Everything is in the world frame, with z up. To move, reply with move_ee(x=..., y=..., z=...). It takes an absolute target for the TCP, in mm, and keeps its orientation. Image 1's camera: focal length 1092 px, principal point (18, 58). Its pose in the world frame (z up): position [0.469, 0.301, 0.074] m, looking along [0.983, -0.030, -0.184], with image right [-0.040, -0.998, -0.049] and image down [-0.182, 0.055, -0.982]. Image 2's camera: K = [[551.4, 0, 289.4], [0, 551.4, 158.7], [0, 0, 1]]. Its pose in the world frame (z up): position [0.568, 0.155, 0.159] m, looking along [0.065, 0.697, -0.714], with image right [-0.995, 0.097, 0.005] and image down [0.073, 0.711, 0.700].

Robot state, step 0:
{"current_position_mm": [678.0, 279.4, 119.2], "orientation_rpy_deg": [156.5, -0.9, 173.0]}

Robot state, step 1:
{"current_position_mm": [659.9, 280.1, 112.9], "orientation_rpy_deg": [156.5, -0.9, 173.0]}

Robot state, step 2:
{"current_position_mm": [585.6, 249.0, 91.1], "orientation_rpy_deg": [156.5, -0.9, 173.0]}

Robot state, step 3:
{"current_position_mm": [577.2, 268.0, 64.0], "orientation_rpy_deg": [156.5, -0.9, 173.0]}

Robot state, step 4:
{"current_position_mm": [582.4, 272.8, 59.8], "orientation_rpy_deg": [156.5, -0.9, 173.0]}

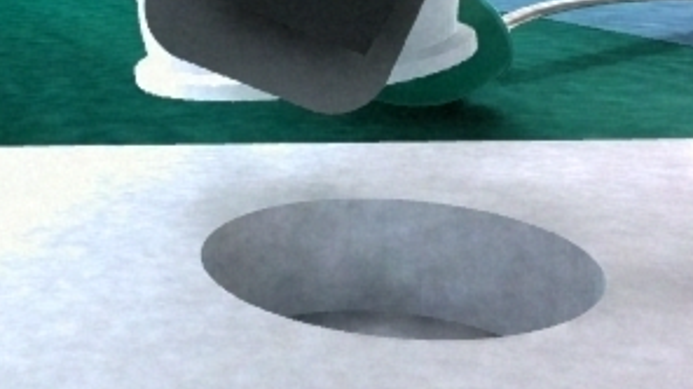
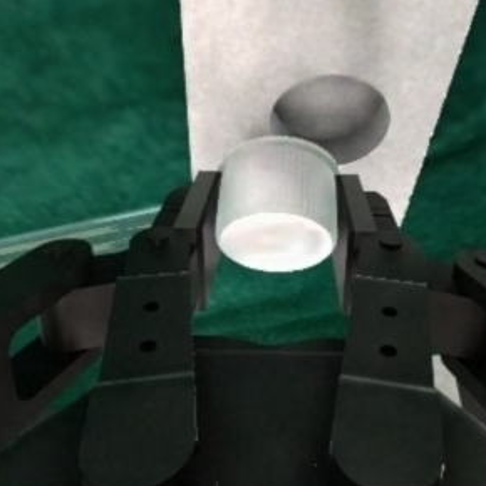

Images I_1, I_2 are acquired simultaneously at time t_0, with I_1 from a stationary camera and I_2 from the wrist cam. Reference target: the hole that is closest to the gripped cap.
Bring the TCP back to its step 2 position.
move_ee(x=585.6, y=249.0, z=91.1)

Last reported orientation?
[156.5, -0.9, 173.0]

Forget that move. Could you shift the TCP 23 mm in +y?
move_ee(x=582.4, y=295.8, z=59.8)
